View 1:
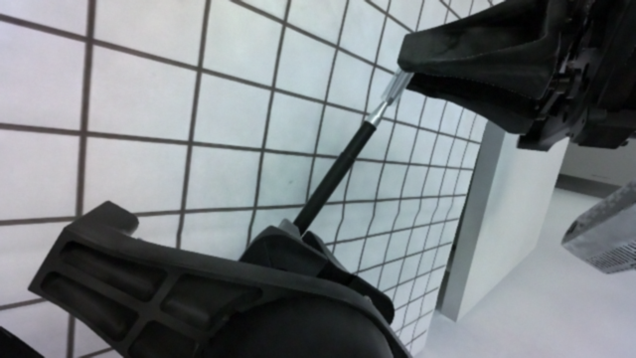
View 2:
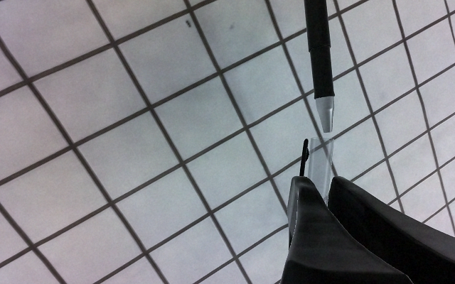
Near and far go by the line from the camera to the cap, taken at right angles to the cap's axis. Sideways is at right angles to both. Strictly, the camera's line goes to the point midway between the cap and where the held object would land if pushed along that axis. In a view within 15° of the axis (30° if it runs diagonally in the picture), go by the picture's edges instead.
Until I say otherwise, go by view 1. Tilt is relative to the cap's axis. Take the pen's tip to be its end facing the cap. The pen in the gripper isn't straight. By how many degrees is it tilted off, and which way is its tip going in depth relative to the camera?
10.6°, tip toward the camera

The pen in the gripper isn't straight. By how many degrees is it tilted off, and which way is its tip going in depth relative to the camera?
10.6°, tip toward the camera

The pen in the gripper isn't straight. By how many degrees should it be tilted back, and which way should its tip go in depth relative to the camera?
10.6°, tip away from the camera

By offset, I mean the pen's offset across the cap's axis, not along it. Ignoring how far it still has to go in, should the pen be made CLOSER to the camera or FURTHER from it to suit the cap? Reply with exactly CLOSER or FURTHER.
FURTHER

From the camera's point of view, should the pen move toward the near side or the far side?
Toward the far side.

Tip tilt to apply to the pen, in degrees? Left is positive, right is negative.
+4.5°

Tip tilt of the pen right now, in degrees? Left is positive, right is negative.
-4.5°
